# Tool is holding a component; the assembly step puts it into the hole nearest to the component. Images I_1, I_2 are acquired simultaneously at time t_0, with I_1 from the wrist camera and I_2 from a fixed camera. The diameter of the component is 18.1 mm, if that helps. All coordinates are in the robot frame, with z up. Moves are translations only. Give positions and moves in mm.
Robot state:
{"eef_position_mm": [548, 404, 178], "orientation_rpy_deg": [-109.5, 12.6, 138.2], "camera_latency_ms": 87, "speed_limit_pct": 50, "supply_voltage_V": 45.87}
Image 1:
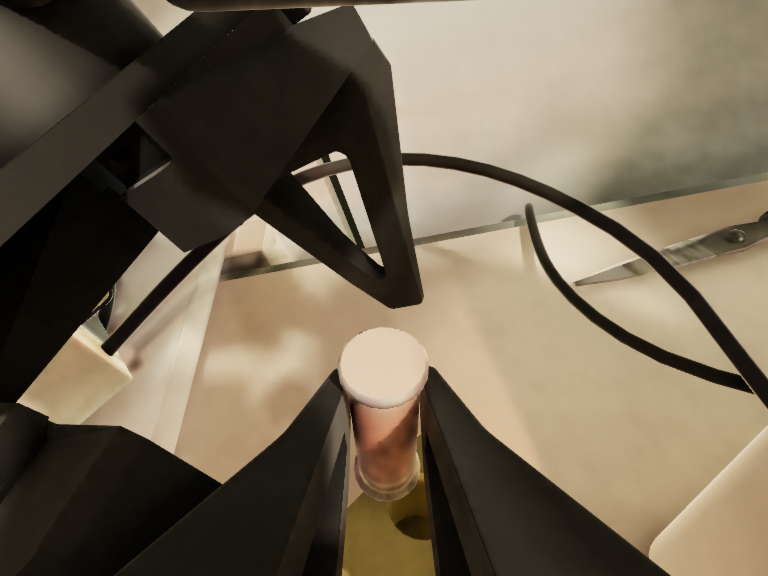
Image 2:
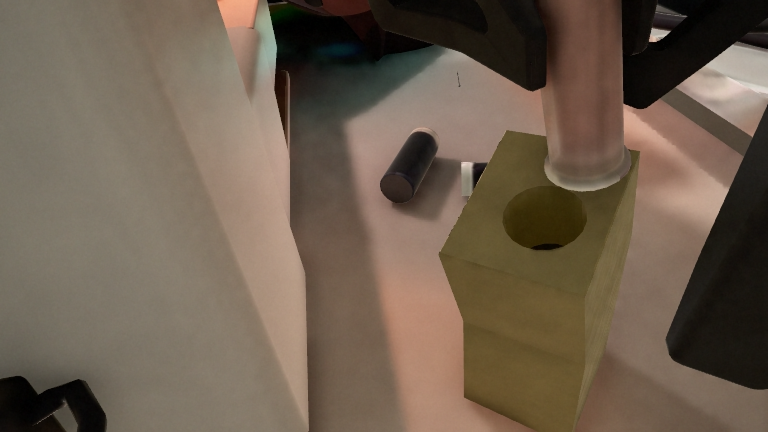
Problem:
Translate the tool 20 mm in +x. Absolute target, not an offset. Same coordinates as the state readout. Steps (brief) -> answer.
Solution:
Now at [548, 404, 178]
Move by [20, 0, 0]
x: 548 + 20 = 568
y: 404 + 0 = 404
z: 178 + 0 = 178
Final answer: [568, 404, 178]
